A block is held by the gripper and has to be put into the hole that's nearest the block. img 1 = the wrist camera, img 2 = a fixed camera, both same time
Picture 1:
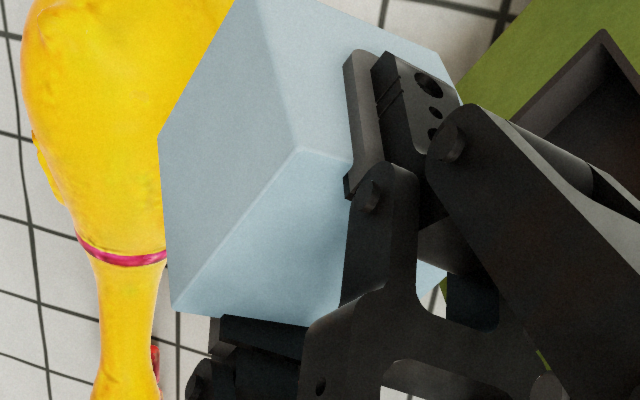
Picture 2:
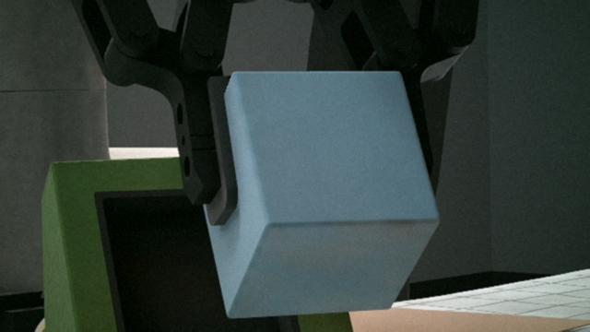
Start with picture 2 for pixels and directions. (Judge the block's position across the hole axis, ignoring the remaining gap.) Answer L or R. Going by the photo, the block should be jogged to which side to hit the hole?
L
